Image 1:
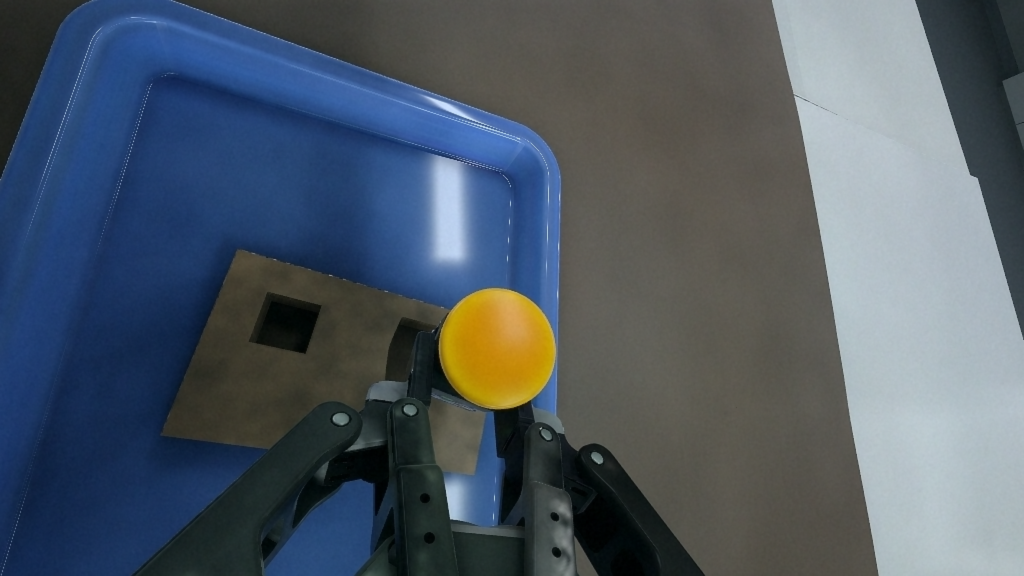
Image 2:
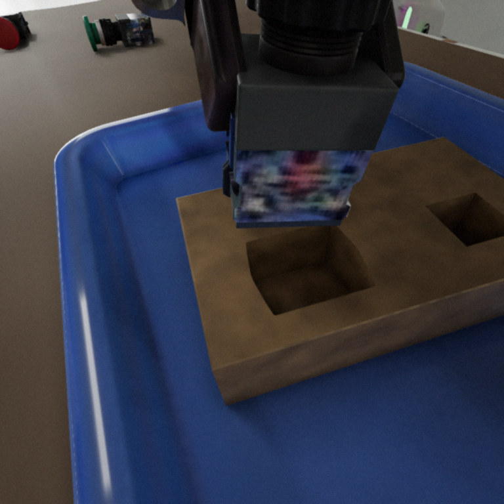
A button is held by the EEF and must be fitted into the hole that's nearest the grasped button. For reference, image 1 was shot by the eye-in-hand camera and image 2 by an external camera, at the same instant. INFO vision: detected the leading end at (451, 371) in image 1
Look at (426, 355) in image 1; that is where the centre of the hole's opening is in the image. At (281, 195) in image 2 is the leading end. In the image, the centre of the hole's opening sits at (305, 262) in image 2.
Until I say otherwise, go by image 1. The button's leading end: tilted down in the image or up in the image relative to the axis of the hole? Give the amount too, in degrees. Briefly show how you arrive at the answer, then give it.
Leading end at (451, 371)
50 mm back along its center line: (479, 357)
If it were straight, that would be at (493, 368)
The difference has a component of 13.4 px up in the image
At about 2.75 px/mm, that's 13.4 / 2.75 = 4.9 mm
Its back end leans asin(4.9 / 50) = 6° that way, so its leading end points down in the image
Final answer: 6 deg down
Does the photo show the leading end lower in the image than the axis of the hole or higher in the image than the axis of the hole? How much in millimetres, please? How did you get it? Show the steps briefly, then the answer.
Leading end at (451, 371), hole at (426, 355)
Gap along the axis ≈ 26.7 mm
Pushed straight in, it lands at (435, 372)
Its miss has a component of 17.7 px down in the image
Scale that way ≈ 1.9 px/mm
Offset = 17.7 / 1.9 = 9.3 mm
Final answer: 9.3 mm lower
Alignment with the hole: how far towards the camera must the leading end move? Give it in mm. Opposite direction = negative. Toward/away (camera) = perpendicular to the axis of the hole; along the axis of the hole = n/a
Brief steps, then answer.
Image 1: leading end at (451, 371), hole at (426, 355)
Image 2: leading end at (281, 195), hole at (305, 262)
Let g be the gap along the axis, d the offset away from image 1's camera, and s the offset downward in image 1
s ≈ 9.3 mm
In image 1 it looks 9.9 mm out along the axis: 0.26 g + 0.96 d - 0.08 s = 9.9
In image 2 it looks 20.0 mm out along the axis: 0.64 g - 0.55 d + 0.53 s = 20.0
Solving: g = 26.8 mm, d = 3.8 mm
Final answer: 3.8
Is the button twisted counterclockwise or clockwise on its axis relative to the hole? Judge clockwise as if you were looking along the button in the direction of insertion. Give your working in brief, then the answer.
Across its leading end, its midline runs from (417, 357) to (484, 384)
Matched to the hole, that would run from (415, 363) to (485, 378)
So it's rolled about 10° clockwise
Final answer: Clockwise
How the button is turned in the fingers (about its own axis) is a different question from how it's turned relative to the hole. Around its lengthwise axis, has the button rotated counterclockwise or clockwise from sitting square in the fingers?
Clockwise
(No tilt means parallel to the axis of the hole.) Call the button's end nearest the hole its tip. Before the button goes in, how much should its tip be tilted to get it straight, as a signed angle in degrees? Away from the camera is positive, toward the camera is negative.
-6°
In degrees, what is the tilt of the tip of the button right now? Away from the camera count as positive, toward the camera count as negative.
+6°
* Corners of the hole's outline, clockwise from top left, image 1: (397, 315), (468, 334), (455, 395), (380, 380)
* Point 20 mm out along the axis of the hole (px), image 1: (437, 353)
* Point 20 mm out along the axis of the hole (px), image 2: (309, 221)
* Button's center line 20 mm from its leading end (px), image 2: (291, 135)
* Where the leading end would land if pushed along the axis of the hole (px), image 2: (280, 252)
